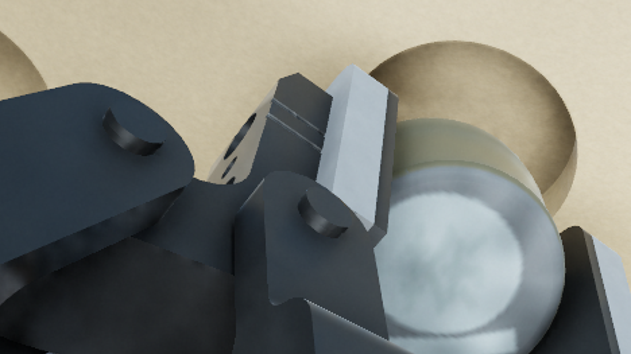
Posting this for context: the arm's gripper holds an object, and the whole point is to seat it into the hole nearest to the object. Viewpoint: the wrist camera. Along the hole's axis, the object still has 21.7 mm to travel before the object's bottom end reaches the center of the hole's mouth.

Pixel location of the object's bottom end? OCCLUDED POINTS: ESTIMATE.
(426, 231)

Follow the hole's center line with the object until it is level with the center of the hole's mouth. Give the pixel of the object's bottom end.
(441, 156)

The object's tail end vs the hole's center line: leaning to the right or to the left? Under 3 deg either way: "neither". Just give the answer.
right

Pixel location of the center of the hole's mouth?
(457, 153)

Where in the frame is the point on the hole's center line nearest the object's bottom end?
(443, 228)

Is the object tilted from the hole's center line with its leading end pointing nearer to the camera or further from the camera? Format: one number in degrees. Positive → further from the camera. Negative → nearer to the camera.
12

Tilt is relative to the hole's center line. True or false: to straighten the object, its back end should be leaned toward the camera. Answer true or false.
false

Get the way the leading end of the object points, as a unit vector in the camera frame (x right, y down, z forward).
[-0.16, -0.36, 0.92]

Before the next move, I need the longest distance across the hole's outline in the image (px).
240

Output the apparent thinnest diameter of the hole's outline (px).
213

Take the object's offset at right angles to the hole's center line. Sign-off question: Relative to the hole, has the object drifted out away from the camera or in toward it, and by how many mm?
Out away from the camera, 1 mm

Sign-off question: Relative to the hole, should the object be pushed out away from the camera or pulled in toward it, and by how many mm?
In toward the camera, 1 mm

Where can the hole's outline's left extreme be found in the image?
(339, 130)

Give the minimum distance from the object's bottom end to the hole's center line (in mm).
2

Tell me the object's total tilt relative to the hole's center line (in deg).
17
